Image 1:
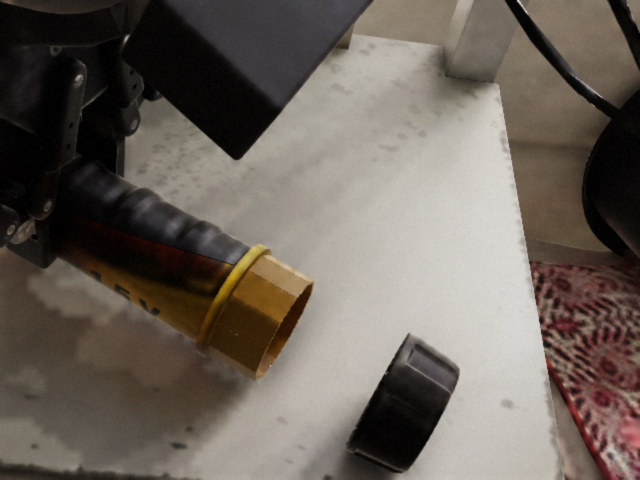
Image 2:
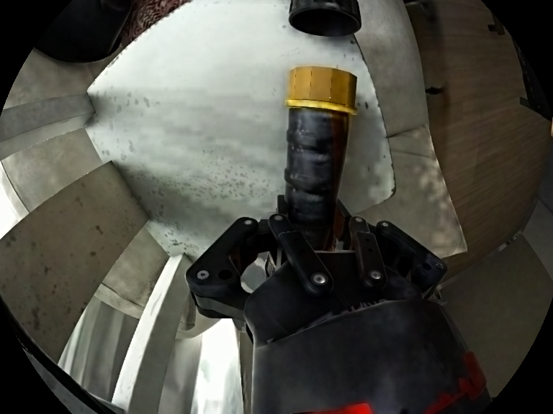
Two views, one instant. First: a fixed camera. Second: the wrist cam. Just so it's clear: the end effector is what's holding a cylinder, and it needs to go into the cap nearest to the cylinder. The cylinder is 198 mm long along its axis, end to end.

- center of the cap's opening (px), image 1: (376, 389)
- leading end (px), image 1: (285, 330)
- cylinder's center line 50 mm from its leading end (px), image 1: (179, 269)
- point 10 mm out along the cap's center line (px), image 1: (354, 376)
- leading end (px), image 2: (323, 74)
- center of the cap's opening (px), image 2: (324, 24)
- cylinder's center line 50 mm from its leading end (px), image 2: (317, 142)
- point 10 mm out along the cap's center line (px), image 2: (324, 35)
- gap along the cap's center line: 42.7 mm
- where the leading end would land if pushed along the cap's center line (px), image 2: (325, 22)
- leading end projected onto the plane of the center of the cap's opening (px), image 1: (379, 384)

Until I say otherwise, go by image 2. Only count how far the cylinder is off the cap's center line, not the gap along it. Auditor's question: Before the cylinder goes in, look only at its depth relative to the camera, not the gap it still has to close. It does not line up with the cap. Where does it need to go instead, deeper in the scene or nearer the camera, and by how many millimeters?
Deeper in the scene, 3.2 mm

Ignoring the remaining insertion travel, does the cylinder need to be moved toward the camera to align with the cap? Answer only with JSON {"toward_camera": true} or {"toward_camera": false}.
{"toward_camera": false}

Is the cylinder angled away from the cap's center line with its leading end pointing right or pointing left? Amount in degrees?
right, 1 deg

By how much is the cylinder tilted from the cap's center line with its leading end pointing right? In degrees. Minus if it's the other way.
+1

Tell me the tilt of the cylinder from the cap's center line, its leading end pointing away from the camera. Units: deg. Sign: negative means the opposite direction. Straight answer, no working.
-1
